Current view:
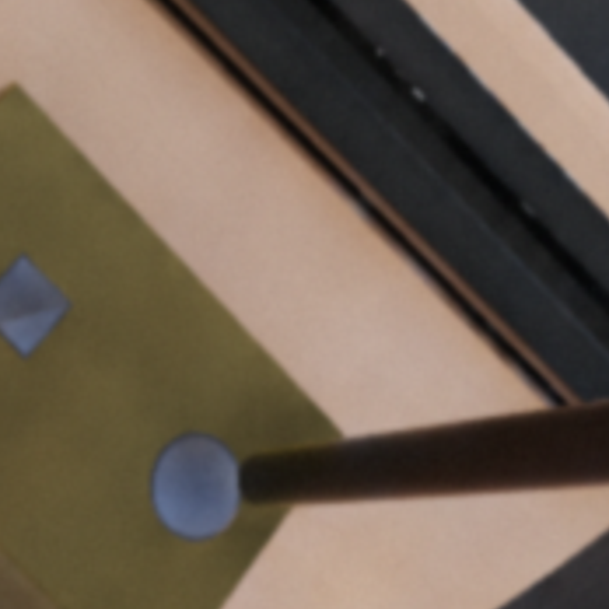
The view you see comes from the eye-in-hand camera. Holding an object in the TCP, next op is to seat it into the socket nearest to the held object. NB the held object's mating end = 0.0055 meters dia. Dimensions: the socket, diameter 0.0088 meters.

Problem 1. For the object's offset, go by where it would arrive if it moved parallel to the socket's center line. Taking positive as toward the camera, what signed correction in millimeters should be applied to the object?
+1.7 mm
